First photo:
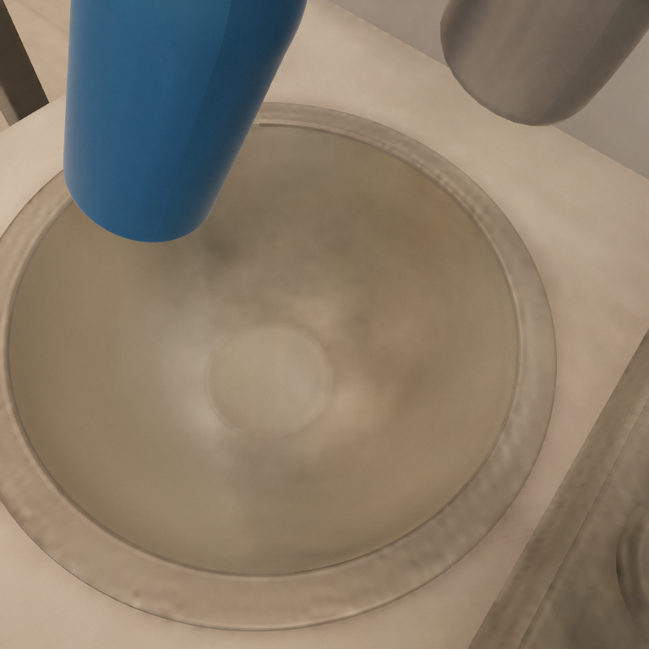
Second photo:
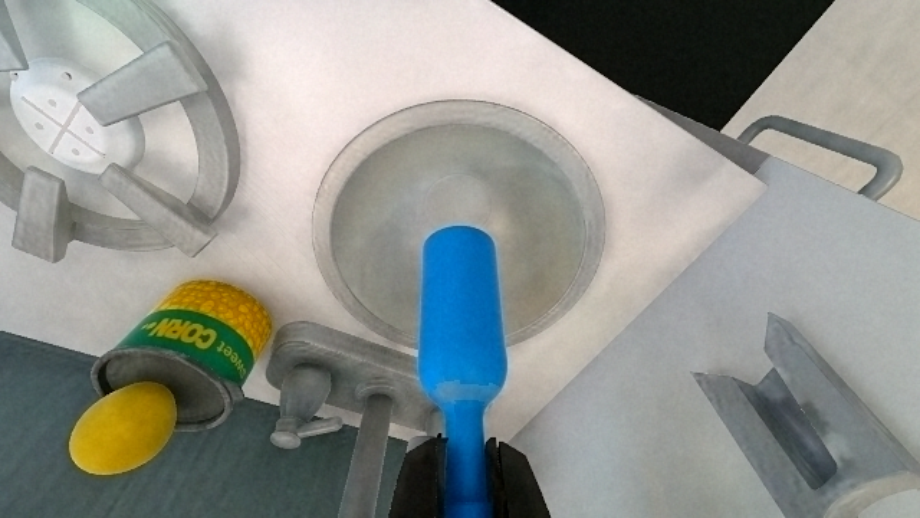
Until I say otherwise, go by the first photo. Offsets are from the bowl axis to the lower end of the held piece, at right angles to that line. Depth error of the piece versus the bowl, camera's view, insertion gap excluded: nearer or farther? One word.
farther
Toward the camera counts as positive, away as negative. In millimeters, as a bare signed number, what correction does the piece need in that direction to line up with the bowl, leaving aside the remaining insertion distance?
11.5
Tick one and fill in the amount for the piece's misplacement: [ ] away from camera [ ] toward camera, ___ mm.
Away from camera, 11.5 mm
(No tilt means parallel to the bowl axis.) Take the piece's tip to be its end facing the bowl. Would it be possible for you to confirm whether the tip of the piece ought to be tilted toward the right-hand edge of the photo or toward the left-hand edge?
It ought to be tilted toward the right-hand edge.
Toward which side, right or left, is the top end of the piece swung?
right
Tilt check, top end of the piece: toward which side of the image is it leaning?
Right
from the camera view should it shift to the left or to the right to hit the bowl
to the right
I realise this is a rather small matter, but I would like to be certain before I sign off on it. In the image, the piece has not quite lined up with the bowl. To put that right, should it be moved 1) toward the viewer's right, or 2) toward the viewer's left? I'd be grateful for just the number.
1
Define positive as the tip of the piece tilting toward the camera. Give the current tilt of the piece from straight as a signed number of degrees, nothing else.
-8.3
